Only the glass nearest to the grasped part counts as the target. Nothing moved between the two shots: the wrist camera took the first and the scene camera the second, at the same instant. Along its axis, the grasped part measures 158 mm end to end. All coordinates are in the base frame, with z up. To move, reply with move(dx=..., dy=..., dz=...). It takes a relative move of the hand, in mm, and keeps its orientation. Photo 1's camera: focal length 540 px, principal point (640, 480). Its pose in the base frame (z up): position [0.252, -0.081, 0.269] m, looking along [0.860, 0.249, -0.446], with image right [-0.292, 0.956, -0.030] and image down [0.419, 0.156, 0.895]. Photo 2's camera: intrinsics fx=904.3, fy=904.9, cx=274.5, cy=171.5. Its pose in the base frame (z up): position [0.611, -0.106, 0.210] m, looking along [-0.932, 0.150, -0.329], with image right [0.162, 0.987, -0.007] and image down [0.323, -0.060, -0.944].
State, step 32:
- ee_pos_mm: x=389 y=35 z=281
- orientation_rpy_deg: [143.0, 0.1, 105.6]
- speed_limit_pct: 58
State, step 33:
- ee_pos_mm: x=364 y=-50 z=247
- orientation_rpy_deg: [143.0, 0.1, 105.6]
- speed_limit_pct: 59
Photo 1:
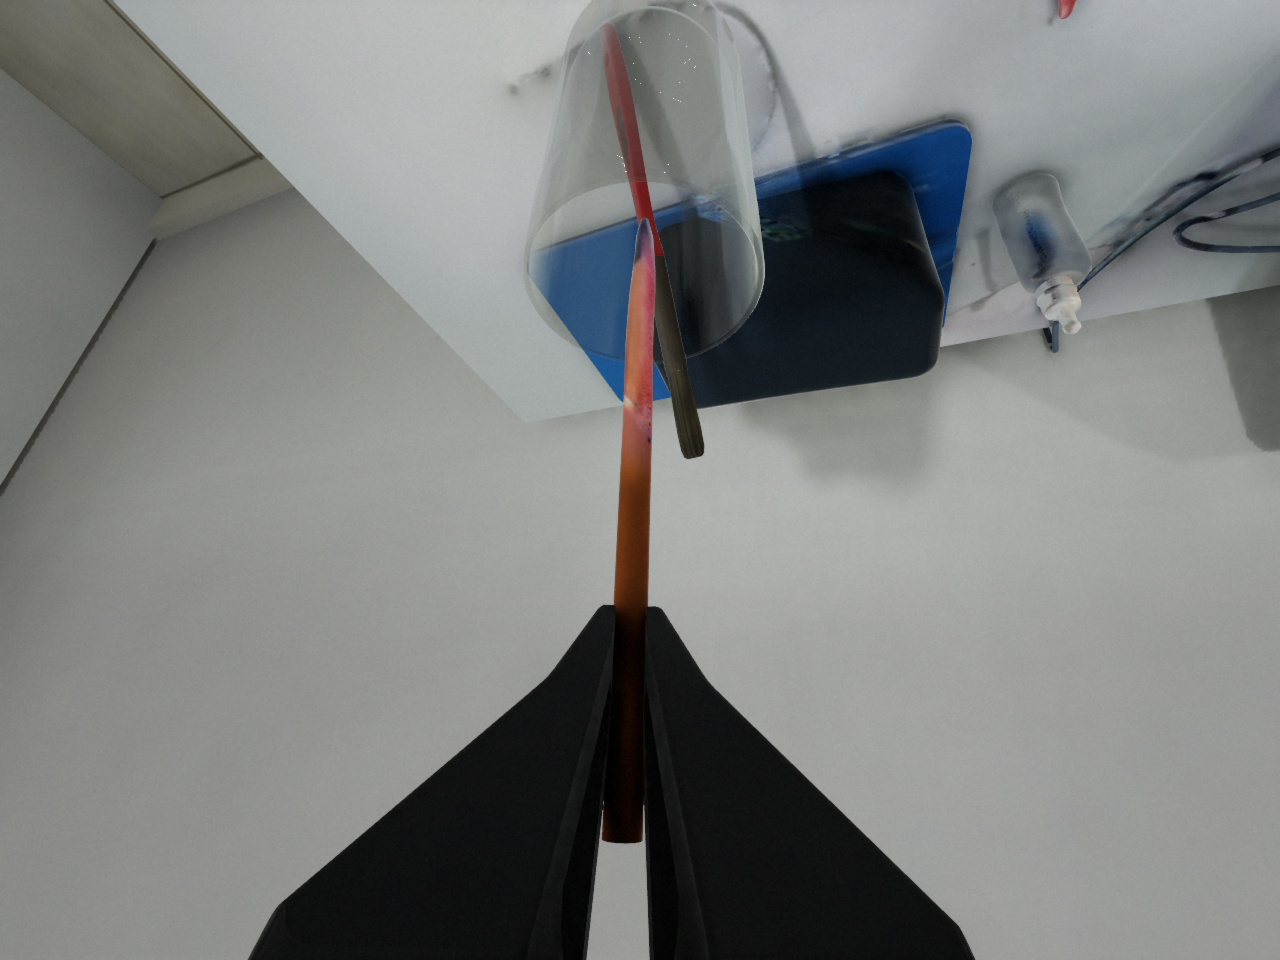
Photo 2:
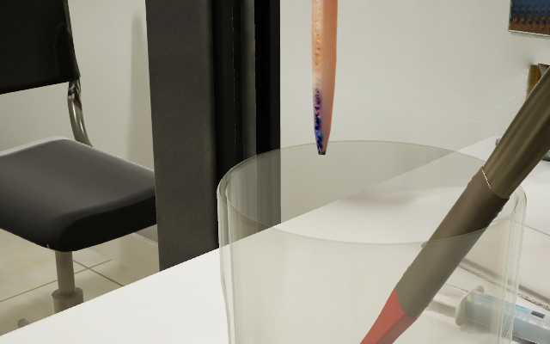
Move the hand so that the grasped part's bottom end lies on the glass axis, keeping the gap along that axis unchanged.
move(dx=27, dy=8, dz=0)
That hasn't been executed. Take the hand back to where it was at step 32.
move(dx=25, dy=85, dz=34)
